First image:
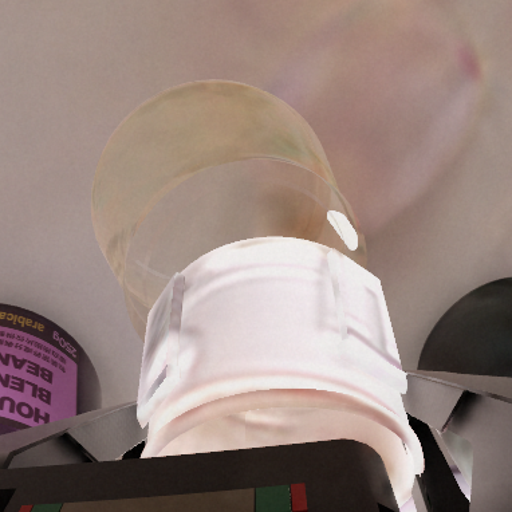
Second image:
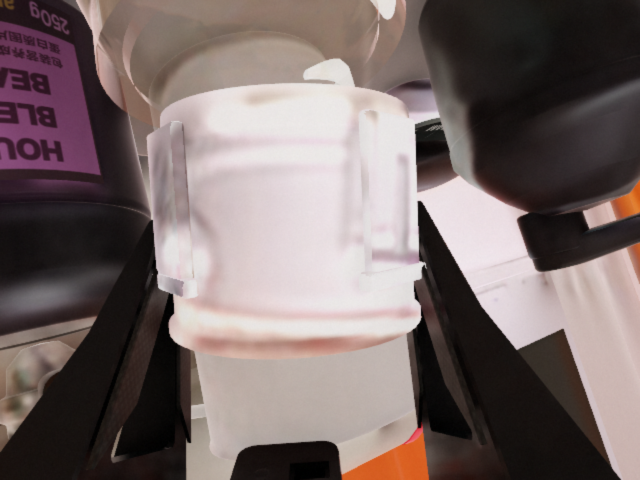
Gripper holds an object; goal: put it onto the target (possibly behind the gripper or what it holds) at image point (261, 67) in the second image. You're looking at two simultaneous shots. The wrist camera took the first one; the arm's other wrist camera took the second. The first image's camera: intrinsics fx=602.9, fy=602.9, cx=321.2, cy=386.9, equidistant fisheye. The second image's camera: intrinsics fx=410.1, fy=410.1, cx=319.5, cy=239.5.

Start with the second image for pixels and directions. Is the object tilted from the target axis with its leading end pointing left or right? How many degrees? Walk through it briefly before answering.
Leading end at (286, 120)
50 mm back along its center line: (296, 306)
If it were straight, that would be at (337, 304)
The difference has a component of 41.7 px left
At about 3.84 px/mm, that's 41.7 / 3.84 = 10.9 mm
Its rear end leans asin(10.9 / 50) = 13° that way, so its leading end points right
So: 13° right
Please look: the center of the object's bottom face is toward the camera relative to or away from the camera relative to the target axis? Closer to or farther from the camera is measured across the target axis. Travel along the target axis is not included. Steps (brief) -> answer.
The second image: leading end at (286, 120), target at (261, 67)
The first image: leading end at (271, 325), target at (249, 280)
Let g be the gap along the axis, d the offset away from the second image's camera, and s the offset to the right in the second image
s ≈ 2.7 mm
In the second image it looks 13.9 mm out along the axis: 0.85 g + 0.53 d - 0.01 s = 13.9
In the first image it looks 14.2 mm out along the axis: 0.49 g + 0.84 d + 0.21 s = 14.2
Solving: g = 9.8 mm, d = 10.5 mm
So: away
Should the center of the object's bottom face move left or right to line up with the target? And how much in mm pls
2.7 mm left
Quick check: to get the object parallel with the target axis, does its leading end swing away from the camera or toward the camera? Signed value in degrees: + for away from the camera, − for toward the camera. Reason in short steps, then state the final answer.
If it were straight, the object would be seen about 65° from end-on
It's seen about 77° from end-on
Its rear end leans 77 - 65 = 12° away from the camera, so its leading end points toward the camera
So: 12
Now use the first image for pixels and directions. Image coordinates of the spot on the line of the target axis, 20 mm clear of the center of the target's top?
(265, 315)
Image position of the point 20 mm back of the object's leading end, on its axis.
(274, 379)
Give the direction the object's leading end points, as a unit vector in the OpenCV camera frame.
[-0.10, -0.77, 0.63]
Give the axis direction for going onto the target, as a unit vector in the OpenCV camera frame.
[-0.30, -0.59, 0.75]
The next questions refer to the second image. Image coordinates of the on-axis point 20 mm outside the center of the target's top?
(281, 143)
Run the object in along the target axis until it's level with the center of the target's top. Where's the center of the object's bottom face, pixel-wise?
(277, 85)
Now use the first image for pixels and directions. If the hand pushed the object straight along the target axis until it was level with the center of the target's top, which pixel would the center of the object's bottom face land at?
(262, 308)
